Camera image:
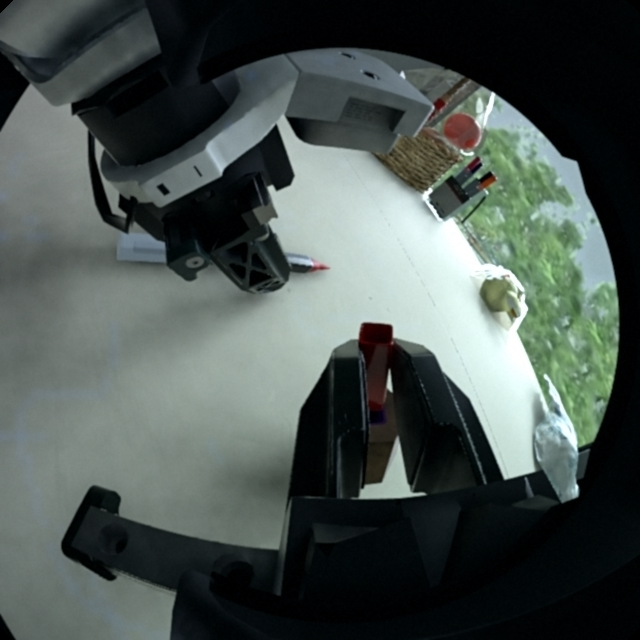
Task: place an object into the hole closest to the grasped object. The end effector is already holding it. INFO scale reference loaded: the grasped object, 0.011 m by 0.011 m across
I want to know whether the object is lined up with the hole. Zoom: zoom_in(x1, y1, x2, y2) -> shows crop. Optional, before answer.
zoom_in(300, 310, 440, 450)
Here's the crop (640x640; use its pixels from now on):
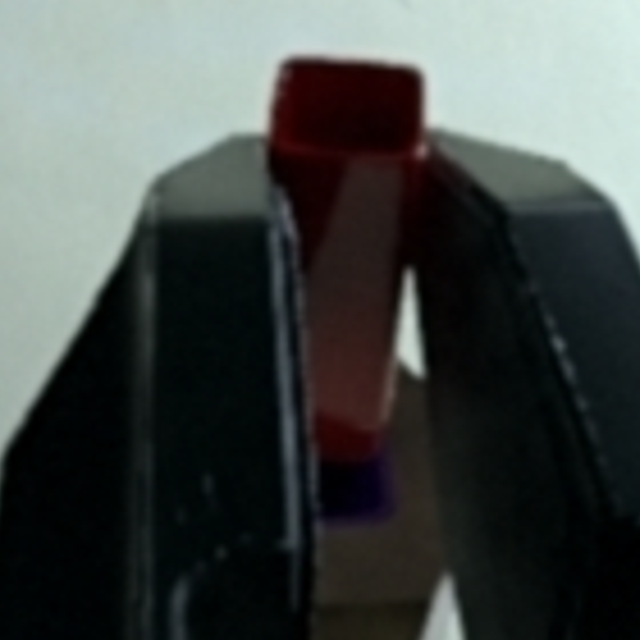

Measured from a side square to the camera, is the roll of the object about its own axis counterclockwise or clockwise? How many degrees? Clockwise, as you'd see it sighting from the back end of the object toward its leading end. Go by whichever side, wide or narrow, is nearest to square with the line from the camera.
Clockwise, 2°

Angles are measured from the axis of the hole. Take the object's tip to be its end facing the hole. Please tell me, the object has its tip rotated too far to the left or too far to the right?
Too far to the right.

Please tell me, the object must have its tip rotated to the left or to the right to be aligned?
To the left.

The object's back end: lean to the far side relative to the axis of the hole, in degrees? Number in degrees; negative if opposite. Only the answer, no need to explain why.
-4

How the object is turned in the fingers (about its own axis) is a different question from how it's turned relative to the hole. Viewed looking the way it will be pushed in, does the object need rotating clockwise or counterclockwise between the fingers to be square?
counterclockwise

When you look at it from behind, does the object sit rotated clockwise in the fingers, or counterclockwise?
clockwise

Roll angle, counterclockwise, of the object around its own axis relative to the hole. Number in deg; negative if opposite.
-12

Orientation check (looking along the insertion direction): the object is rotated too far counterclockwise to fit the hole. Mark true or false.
False

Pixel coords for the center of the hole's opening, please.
[309, 463]

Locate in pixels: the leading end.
[323, 417]

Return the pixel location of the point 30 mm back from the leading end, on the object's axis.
[344, 159]

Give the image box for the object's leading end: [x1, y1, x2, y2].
[258, 367, 385, 469]

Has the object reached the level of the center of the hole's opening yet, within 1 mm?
No

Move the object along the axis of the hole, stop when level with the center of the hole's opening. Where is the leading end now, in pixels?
[315, 465]

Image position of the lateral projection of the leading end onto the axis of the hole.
[316, 414]
